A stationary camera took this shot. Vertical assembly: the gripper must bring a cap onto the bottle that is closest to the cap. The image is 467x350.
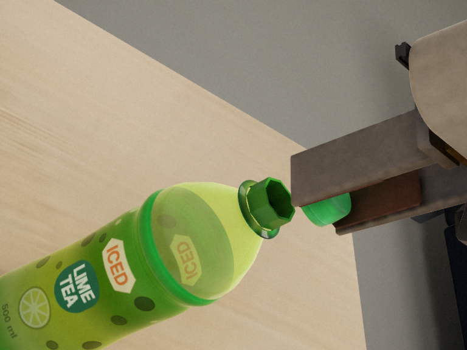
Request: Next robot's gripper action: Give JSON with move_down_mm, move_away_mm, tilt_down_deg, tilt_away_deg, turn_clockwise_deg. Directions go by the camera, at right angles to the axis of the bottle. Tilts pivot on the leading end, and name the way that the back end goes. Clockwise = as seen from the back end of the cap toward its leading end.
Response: {"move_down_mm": -7.3, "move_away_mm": 4.6, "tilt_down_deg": 1, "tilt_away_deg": -7, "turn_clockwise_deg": 0}
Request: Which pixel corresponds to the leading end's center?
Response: [310, 200]
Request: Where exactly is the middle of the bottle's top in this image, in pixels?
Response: [279, 199]
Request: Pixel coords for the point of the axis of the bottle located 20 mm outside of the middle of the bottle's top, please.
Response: [310, 183]
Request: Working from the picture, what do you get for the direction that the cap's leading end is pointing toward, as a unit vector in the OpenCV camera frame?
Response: [-0.80, 0.43, 0.42]
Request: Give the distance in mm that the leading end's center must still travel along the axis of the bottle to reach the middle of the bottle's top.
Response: 18 mm
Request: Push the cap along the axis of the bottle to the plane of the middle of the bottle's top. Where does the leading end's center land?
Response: [282, 214]
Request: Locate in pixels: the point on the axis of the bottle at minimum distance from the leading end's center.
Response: [307, 185]
